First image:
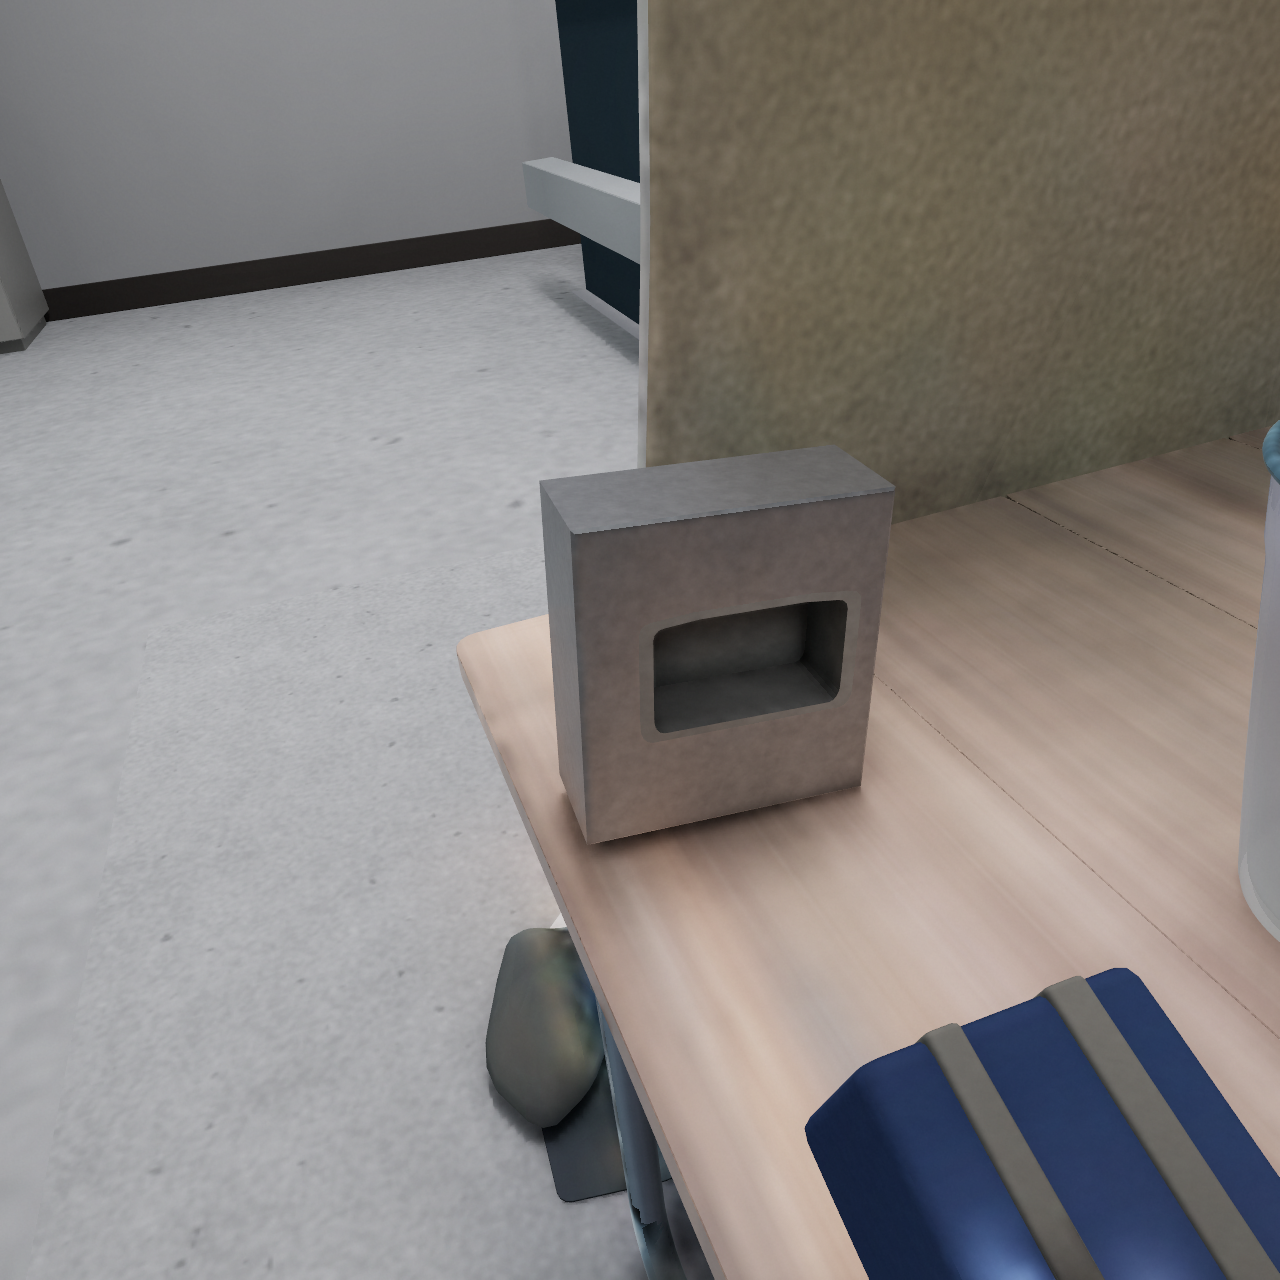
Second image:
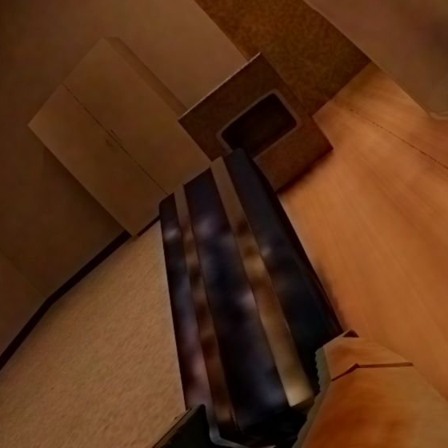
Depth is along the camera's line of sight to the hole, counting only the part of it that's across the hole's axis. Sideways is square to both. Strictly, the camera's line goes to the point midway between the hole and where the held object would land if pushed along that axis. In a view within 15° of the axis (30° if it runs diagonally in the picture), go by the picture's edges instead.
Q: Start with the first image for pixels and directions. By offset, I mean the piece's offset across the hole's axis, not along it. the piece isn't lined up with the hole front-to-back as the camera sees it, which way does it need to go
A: back, away from the camera

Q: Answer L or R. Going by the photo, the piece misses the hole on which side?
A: L

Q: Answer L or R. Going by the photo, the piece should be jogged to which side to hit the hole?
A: R

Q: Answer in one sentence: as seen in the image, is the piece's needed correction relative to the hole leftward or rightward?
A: Its needed correction is rightward.

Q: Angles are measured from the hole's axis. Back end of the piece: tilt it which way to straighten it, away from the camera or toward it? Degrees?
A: Toward the camera, 21°

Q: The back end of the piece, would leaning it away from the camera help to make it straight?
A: No
